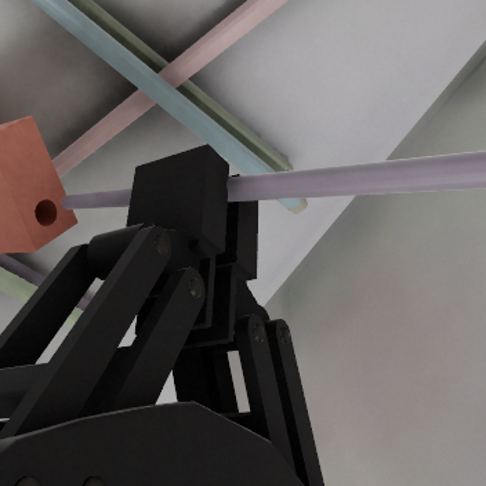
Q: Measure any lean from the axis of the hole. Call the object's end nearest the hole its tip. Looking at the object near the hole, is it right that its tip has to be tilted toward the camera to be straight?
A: No
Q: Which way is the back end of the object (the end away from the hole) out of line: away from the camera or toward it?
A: Away from the camera
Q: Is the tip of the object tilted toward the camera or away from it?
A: toward
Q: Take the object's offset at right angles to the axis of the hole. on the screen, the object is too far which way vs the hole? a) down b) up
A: b
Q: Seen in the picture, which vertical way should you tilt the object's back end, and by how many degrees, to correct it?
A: Up, 1.6°
